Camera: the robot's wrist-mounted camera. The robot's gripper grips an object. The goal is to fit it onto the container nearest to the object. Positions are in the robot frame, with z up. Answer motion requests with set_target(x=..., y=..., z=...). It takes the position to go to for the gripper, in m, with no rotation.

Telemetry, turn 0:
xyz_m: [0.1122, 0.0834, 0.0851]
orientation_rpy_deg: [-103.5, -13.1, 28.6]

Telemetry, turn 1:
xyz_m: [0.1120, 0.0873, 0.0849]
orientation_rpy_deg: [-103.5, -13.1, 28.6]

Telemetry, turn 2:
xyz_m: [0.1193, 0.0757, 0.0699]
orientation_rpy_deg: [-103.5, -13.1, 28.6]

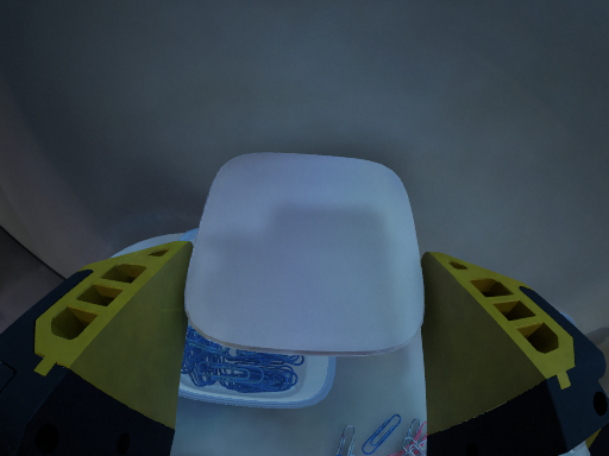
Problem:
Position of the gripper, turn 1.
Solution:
[0.1120, 0.0873, 0.0849]
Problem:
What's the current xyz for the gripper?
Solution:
[0.1193, 0.0757, 0.0699]
